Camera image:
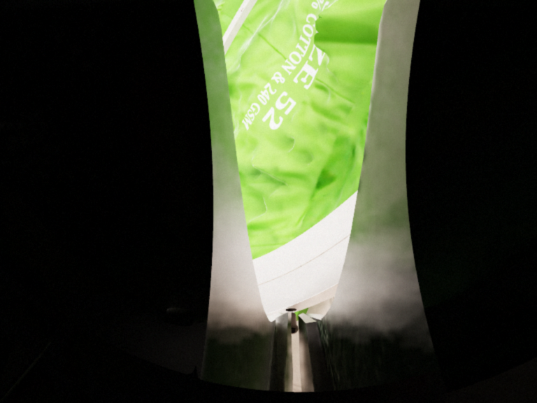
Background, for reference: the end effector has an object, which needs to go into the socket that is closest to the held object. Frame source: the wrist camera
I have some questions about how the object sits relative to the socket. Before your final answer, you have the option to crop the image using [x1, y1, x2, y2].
[250, 280, 350, 380]
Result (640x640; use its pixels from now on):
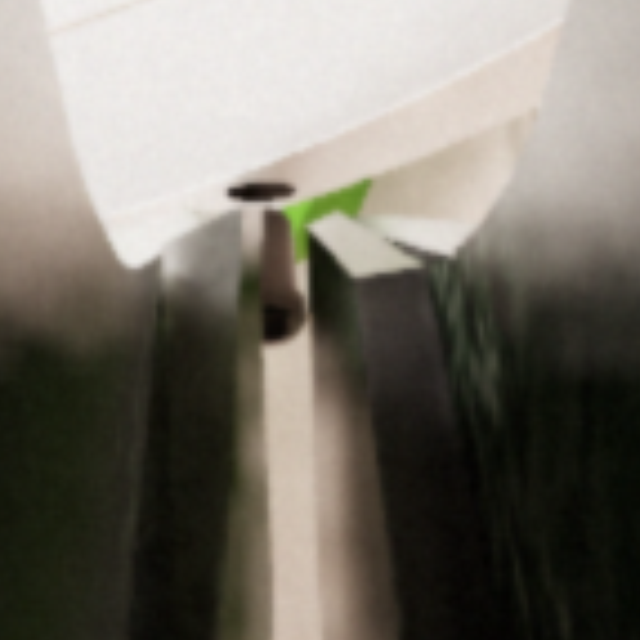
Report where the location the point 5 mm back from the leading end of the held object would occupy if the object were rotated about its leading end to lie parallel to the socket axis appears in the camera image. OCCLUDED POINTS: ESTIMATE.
[265, 310]
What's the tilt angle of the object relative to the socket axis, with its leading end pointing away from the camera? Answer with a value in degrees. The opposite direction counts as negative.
22
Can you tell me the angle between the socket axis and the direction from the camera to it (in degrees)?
75
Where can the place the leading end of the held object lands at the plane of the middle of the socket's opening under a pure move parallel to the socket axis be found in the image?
[257, 195]
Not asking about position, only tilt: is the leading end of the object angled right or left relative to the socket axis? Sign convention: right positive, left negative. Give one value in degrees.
-1
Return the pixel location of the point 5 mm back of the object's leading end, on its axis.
[265, 297]
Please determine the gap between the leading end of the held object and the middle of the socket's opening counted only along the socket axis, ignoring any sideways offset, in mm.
2.0
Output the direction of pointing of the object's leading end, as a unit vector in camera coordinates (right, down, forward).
[-0.01, -0.54, 0.84]
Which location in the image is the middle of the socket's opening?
[260, 192]
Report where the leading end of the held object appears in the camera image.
[259, 227]
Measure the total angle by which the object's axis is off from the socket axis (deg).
22
